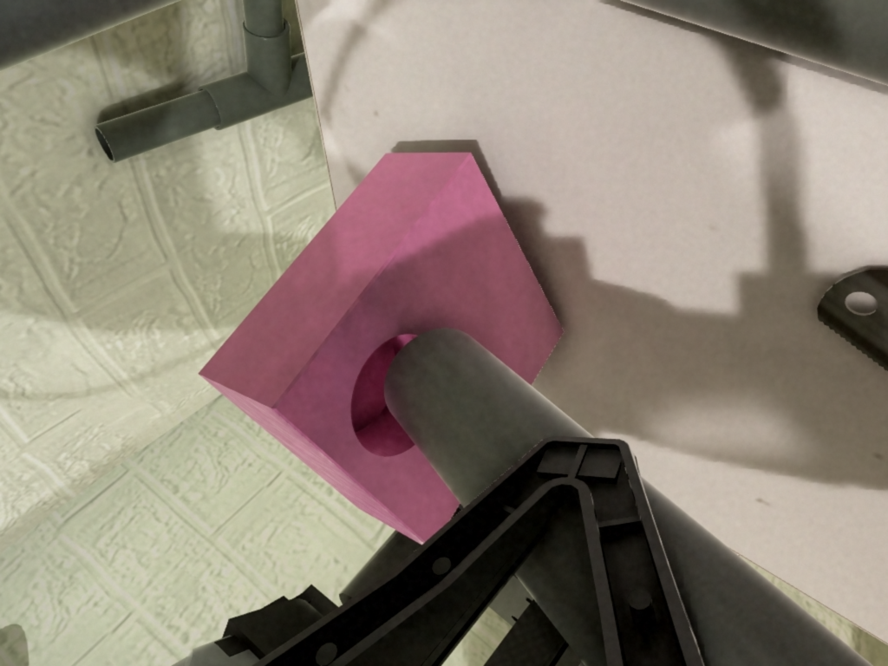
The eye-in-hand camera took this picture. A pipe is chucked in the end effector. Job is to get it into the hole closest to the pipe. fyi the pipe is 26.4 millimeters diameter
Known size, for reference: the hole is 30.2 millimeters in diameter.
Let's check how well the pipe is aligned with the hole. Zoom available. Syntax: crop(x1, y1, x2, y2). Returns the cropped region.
crop(300, 130, 750, 580)
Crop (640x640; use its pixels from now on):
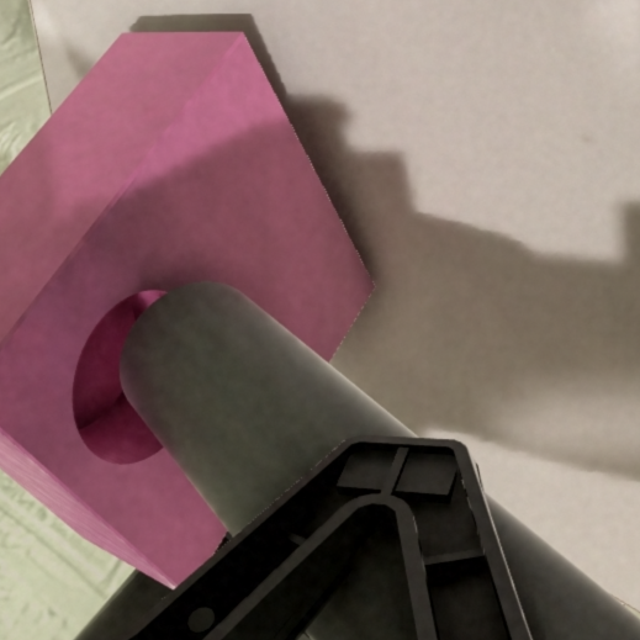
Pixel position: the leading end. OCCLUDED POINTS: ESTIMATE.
(192, 353)
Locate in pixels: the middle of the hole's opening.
(142, 377)
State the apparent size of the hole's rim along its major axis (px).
179 px
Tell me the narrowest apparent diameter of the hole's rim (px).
124 px
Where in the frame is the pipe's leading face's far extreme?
(247, 378)
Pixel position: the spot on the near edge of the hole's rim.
(79, 357)
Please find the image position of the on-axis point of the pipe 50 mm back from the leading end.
(365, 531)
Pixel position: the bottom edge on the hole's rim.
(113, 463)
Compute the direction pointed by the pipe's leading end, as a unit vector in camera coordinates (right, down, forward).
[-0.44, -0.38, 0.81]
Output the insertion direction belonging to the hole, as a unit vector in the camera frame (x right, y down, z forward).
[-0.72, -0.18, 0.67]
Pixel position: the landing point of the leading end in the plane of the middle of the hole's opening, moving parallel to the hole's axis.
(165, 345)
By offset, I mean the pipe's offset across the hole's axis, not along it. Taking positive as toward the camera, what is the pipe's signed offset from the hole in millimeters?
-2.7 mm
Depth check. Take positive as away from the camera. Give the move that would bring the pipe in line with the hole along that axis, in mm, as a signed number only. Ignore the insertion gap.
-2.7
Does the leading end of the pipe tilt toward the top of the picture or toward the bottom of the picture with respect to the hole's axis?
Up
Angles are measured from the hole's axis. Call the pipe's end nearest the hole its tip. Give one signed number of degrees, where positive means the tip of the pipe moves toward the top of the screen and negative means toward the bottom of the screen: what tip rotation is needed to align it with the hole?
-17
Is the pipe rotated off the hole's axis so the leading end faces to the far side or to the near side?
Far side
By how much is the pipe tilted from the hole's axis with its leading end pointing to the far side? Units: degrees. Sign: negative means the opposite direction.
14
